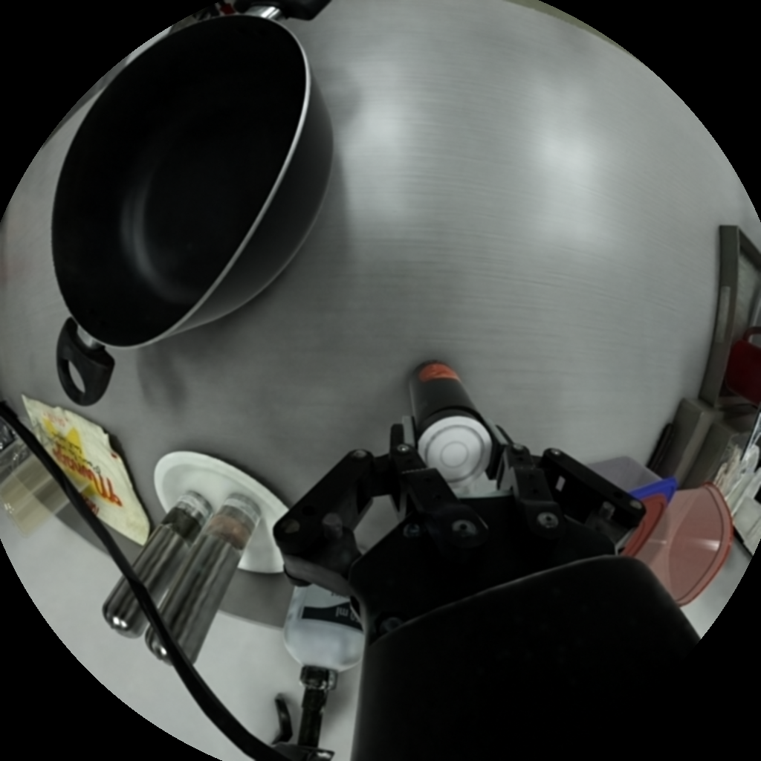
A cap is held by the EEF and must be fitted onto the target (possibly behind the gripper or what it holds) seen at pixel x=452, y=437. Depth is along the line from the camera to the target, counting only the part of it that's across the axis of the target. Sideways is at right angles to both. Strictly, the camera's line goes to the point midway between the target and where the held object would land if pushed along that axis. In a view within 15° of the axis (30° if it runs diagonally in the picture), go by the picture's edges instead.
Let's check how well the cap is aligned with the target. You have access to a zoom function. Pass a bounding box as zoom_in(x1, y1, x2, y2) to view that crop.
zoom_in(370, 380, 500, 510)
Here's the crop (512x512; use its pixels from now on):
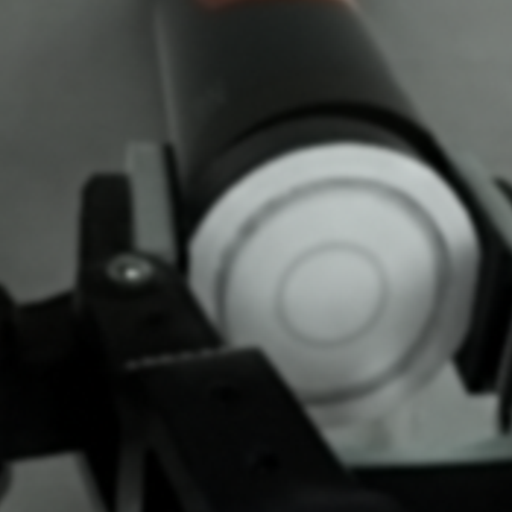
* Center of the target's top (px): (325, 227)
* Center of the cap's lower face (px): (313, 258)
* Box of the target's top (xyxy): [186, 100, 459, 339]
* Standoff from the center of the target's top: 6.6 mm
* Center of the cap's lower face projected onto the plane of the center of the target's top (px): (305, 232)
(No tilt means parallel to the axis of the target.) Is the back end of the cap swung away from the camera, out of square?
No
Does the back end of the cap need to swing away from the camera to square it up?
Yes
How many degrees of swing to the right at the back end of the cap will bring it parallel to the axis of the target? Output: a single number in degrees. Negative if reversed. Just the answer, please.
-4
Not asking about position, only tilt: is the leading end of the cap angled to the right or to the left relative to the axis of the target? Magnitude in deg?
Left, 4°
